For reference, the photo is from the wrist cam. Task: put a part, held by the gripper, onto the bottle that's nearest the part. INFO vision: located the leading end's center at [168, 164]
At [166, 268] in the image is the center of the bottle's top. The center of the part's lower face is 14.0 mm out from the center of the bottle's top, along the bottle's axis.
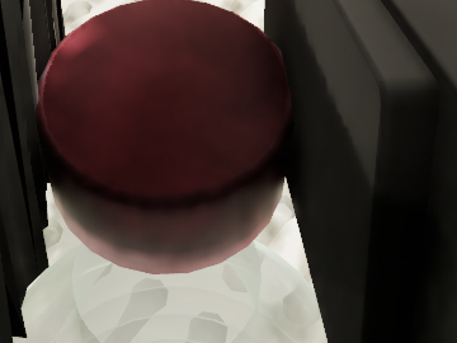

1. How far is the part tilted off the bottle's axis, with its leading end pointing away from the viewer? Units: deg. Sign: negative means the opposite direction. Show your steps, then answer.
If it were straight, the part would be seen about 38° from end-on
It's seen about 32° from end-on
Its top leans 38 - 32 = 6° toward the viewer, so its leading end points away from the viewer
So: 6

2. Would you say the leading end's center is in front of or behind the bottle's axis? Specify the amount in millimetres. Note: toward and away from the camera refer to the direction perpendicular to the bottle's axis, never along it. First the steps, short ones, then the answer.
Leading end at [168, 164], bottle at [166, 268]
Gap along the axis ≈ 14.0 mm
Pushed straight on, it lands at [170, 238]
Its miss has a component of 30.2 px away from the viewer
Scale that way ≈ 7.68 px/mm
Offset = 30.2 / 7.68 = 3.9 mm
So: 3.9 mm behind

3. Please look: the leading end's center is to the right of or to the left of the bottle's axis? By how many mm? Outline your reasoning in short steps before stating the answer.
Leading end at [168, 164], bottle at [166, 268]
Gap along the axis ≈ 14.0 mm
Pushed straight on, it lands at [170, 238]
Its miss has a component of 4.7 px to the right
Scale that way ≈ 8.42 px/mm
Offset = 4.7 / 8.42 = 0.6 mm
So: 0.6 mm right
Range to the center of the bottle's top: 9.0 cm
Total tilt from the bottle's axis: 6°
